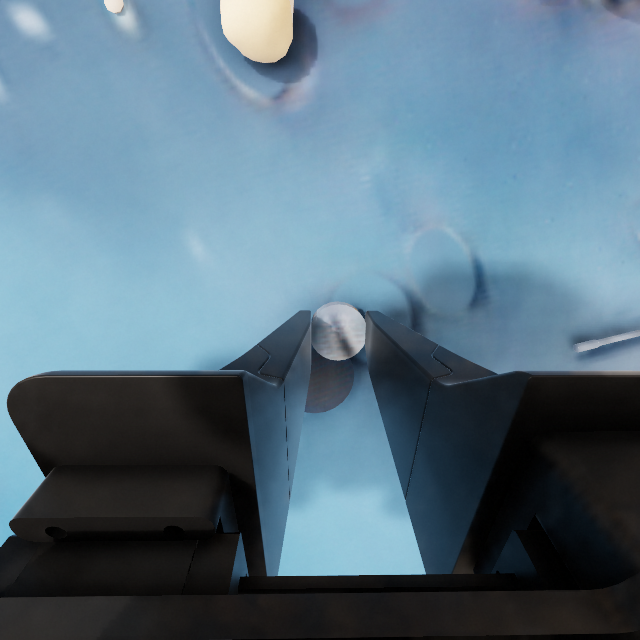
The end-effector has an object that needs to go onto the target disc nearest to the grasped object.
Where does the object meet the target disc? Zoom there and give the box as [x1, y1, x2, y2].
[130, 130, 450, 450]
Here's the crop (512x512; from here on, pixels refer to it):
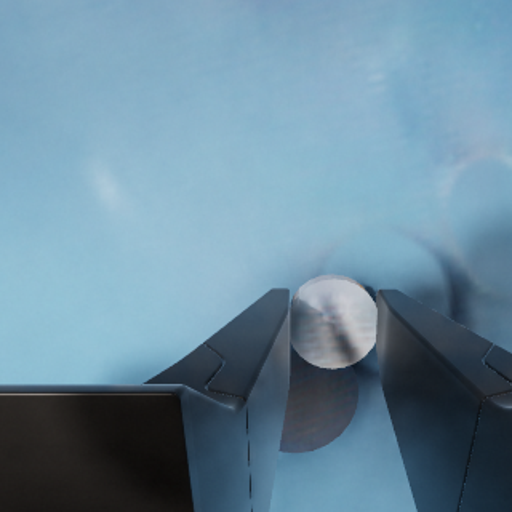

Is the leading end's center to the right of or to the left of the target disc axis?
Right

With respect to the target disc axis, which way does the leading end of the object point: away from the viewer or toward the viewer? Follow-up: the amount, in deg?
Toward, 3 degrees

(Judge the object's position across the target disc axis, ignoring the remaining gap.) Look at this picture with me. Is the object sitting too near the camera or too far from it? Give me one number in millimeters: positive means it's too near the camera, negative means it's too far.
+17 mm

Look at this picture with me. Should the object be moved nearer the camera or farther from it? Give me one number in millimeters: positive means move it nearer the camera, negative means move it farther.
-17 mm
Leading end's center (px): [331, 317]
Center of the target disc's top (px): [295, 394]
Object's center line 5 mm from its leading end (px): [333, 323]
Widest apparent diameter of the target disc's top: 126 px
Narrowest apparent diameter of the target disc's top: 120 px
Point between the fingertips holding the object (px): [325, 311]
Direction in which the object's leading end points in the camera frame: [-0.02, -0.23, 0.97]
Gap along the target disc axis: 2 mm
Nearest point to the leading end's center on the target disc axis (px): [296, 397]
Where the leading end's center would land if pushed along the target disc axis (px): [330, 316]
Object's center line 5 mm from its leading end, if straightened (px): [333, 322]
